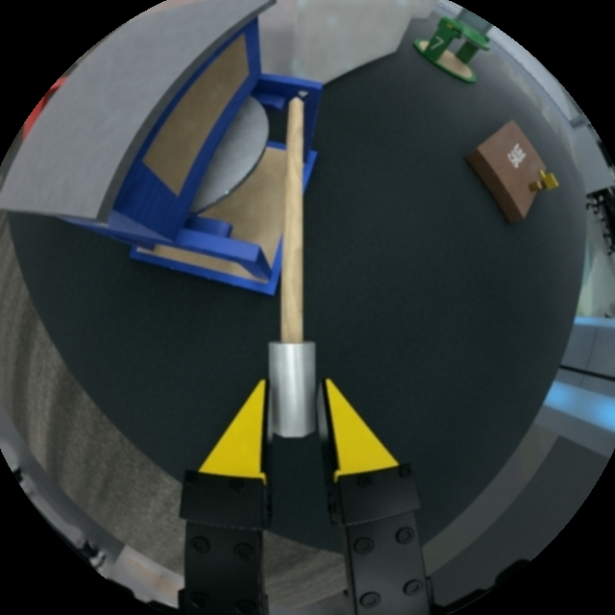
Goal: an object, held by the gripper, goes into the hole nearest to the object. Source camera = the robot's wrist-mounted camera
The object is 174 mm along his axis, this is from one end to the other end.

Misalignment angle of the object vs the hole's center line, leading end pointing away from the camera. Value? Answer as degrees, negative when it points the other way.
11
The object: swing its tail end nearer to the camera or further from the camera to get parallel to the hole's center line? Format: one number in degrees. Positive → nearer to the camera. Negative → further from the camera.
-11
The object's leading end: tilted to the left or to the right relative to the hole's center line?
Left
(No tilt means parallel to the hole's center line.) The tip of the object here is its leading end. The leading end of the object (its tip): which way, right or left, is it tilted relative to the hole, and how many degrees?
Left, 12°
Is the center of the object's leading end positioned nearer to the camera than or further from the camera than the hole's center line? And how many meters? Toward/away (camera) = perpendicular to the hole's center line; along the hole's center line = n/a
Nearer, 0.0095 m
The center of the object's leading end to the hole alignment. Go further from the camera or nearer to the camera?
Further
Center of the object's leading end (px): (296, 99)
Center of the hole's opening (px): (302, 97)
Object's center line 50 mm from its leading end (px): (294, 153)
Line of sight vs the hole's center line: 42 degrees
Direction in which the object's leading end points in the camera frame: [0.00, -1.00, 0.09]
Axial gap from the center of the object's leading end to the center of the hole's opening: 0.0148 m
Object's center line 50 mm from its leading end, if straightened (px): (269, 157)
